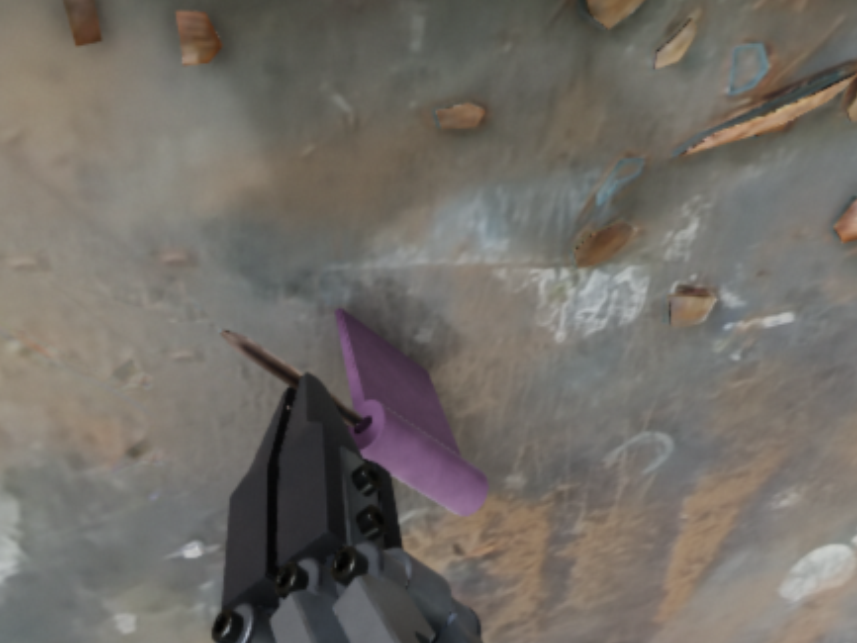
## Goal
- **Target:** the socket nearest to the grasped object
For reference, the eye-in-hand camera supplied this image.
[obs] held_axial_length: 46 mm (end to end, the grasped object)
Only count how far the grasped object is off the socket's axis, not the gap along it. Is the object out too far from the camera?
Yes
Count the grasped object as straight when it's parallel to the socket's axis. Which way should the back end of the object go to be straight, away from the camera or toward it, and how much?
Toward the camera, 3.8 degrees.
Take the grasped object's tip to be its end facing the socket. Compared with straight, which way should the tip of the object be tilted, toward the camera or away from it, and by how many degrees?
Away from the camera, 3.8°
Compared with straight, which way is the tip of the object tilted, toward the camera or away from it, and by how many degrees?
Toward the camera, 3.8°
